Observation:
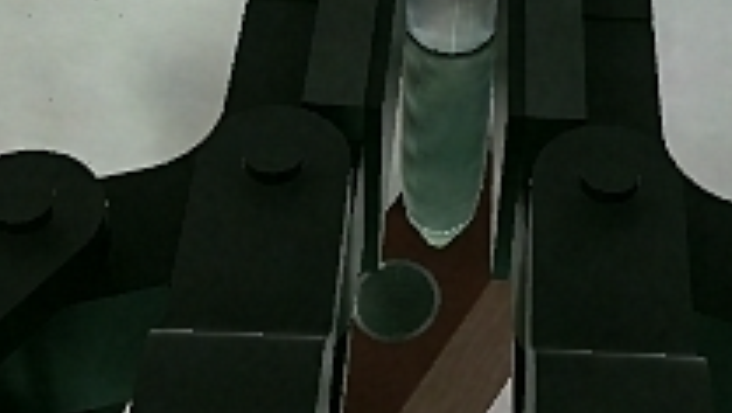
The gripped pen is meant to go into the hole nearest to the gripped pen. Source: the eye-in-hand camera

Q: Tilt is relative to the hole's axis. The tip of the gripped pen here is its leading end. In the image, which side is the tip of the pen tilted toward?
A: Left
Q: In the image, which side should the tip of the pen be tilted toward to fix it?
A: Right
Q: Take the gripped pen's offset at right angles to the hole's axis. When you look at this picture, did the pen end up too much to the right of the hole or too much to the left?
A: right
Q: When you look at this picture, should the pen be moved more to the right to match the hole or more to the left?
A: left
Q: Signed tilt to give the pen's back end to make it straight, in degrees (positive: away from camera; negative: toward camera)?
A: +2°
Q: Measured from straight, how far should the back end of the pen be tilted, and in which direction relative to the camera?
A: 2°, away from the camera
